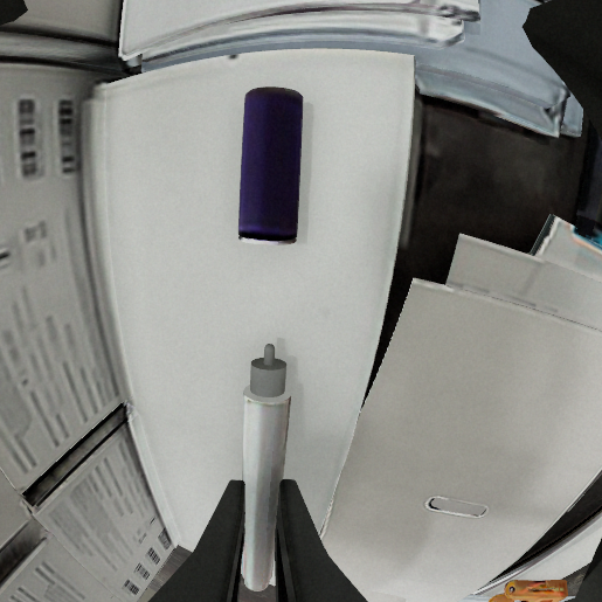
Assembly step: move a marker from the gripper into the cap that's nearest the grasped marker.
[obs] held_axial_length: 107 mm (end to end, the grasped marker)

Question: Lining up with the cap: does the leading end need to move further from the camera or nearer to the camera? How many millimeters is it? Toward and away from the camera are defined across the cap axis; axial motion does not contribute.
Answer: Further, 0.1 mm
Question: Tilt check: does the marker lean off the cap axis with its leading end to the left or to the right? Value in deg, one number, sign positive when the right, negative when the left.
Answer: 0
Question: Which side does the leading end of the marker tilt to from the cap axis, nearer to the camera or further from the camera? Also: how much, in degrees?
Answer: Further, 13°
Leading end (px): (269, 343)
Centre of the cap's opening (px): (267, 238)
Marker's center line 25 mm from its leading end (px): (265, 428)
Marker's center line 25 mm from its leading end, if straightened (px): (265, 416)
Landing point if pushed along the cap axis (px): (275, 239)
